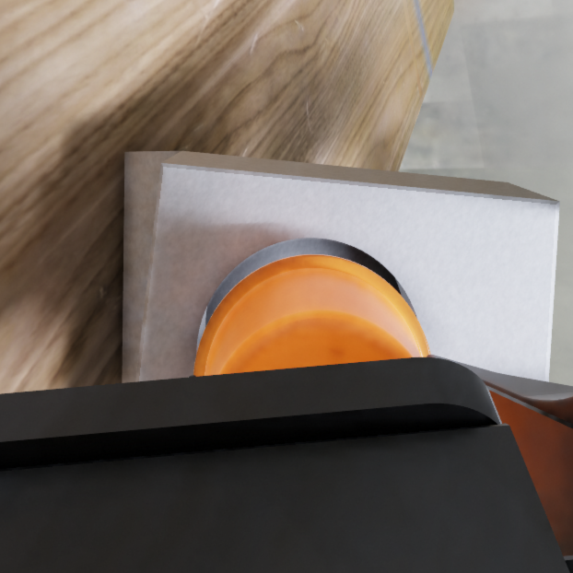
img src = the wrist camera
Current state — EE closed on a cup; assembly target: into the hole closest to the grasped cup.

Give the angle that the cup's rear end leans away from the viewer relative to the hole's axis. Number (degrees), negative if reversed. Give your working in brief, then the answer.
If it were straight, the cup would be seen about 24° from end-on
It's seen about 17° from end-on
Its rear end leans 24 - 17 = 7° toward the viewer, so its leading end points away from the viewer
So: -7
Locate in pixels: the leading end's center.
(313, 379)
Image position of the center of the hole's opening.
(310, 353)
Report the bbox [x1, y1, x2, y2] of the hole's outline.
[196, 237, 422, 472]
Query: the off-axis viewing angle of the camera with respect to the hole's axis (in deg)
22
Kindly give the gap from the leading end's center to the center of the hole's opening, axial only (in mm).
16.4
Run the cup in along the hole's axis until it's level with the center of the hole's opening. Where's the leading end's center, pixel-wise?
(310, 352)
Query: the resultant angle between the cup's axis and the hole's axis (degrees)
7
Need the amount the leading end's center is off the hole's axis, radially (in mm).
0.3
